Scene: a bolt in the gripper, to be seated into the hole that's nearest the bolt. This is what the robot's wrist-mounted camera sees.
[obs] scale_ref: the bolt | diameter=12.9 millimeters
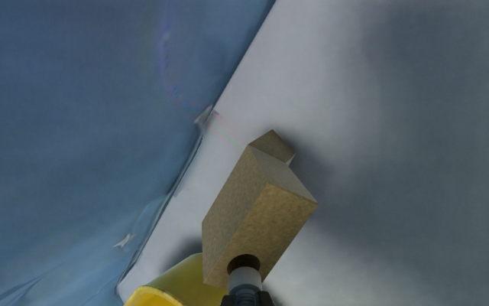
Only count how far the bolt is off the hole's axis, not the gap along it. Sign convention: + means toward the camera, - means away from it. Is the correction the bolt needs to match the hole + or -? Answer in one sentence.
The correction is +.

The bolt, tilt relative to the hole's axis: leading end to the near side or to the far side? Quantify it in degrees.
0 deg

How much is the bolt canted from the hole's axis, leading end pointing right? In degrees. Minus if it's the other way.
8

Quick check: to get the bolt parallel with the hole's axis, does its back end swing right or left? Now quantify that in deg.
right, 8 deg
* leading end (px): (244, 277)
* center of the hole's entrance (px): (243, 267)
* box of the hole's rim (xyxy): [226, 253, 260, 280]
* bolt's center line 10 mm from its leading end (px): (245, 301)
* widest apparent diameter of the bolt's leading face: 32 px
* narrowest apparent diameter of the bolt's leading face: 23 px
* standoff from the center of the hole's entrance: 2.3 mm
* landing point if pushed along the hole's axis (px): (243, 272)
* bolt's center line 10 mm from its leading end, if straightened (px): (249, 300)
